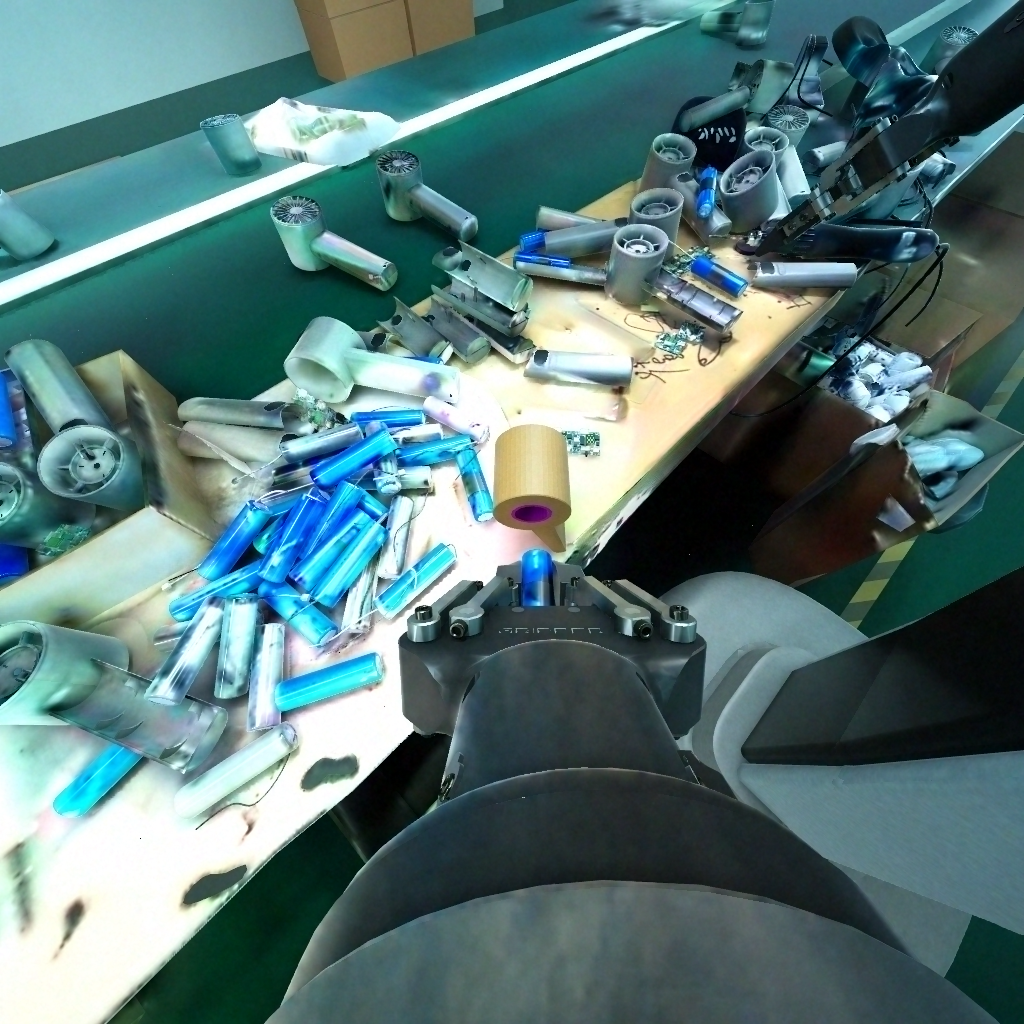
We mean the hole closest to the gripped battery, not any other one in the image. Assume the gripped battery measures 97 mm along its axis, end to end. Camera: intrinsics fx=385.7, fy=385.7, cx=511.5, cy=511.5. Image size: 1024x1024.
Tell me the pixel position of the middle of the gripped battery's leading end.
(536, 557)
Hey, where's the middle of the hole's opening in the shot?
(531, 514)
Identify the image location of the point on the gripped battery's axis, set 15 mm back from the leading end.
(537, 578)
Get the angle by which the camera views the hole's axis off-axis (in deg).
63 deg
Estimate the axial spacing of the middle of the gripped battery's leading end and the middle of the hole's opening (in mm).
27.1 mm
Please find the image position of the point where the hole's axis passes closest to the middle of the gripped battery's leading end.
(532, 555)
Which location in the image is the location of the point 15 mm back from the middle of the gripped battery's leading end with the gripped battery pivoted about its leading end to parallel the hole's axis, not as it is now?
(537, 581)
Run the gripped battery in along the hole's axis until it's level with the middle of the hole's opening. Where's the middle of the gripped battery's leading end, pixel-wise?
(535, 516)
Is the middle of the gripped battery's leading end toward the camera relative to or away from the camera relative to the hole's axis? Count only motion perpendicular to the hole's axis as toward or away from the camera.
away
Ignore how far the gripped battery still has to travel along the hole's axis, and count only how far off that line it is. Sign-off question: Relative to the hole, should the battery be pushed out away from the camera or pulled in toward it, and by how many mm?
In toward the camera, 3.2 mm
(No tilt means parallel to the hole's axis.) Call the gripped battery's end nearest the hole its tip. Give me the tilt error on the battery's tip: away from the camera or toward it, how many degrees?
Away from the camera, 15°
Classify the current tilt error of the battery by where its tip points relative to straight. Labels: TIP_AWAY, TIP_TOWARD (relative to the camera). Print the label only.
TIP_AWAY
